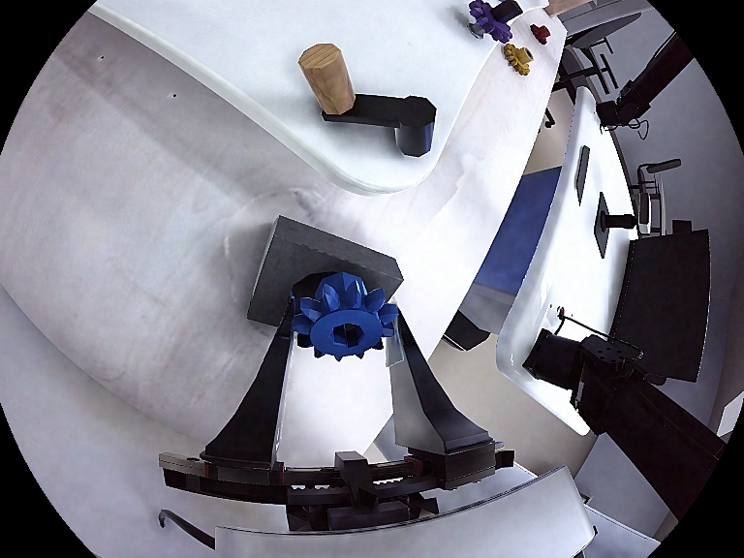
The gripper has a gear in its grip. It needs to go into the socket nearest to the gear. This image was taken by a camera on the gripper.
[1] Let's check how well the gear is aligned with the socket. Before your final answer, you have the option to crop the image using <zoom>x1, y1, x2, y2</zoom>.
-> <zoom>270, 200, 440, 370</zoom>
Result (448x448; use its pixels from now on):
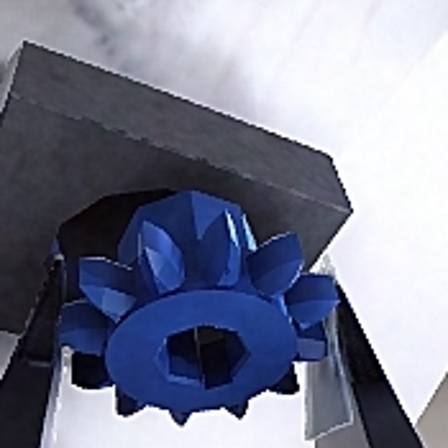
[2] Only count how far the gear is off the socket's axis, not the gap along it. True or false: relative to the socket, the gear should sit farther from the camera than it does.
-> True
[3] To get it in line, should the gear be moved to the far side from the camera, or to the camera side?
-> To the far side from the camera, 13.0 mm.
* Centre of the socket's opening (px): (149, 272)
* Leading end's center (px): (187, 243)
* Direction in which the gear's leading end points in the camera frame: [-0.17, -0.63, 0.76]
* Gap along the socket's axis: 6.3 mm
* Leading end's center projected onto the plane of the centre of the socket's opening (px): (184, 223)
